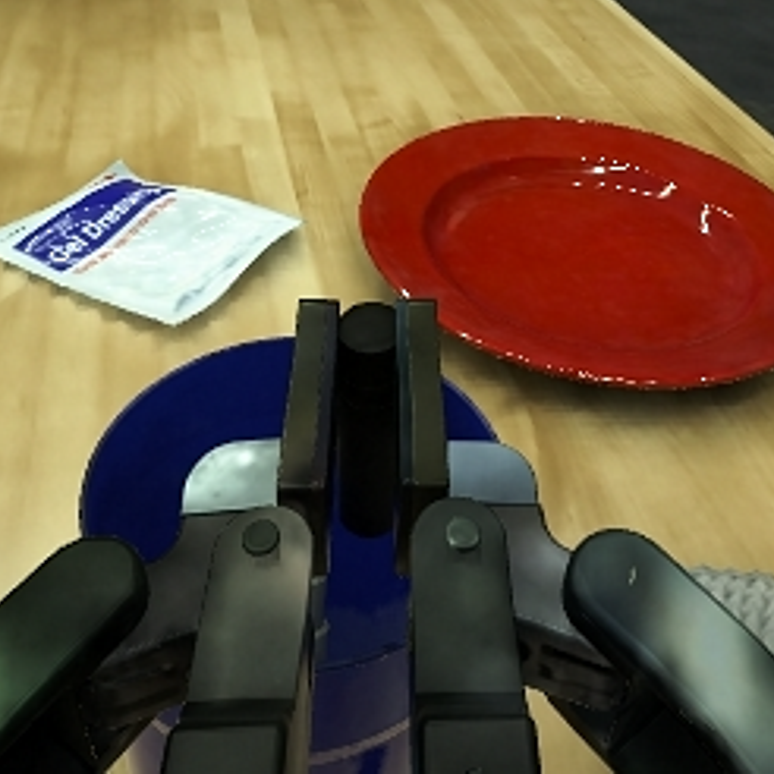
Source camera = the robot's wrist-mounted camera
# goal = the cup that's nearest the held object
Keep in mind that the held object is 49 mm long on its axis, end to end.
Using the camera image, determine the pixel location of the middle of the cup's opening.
(303, 471)
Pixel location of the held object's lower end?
(370, 508)
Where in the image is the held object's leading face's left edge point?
(337, 508)
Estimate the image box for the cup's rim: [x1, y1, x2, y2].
[87, 339, 505, 662]
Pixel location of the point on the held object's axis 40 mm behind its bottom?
(371, 360)
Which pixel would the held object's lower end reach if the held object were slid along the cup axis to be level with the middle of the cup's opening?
(366, 554)
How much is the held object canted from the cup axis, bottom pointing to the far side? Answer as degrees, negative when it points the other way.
9
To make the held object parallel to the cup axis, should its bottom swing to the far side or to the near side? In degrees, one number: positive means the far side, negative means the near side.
-9
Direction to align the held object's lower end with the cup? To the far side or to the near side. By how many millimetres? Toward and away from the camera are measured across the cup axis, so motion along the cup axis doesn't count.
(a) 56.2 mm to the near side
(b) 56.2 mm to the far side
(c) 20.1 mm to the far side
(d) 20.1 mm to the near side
c
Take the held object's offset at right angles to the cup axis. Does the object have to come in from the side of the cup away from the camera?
No
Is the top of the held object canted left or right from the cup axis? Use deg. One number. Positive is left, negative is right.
3
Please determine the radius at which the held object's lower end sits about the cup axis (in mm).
24.2 mm
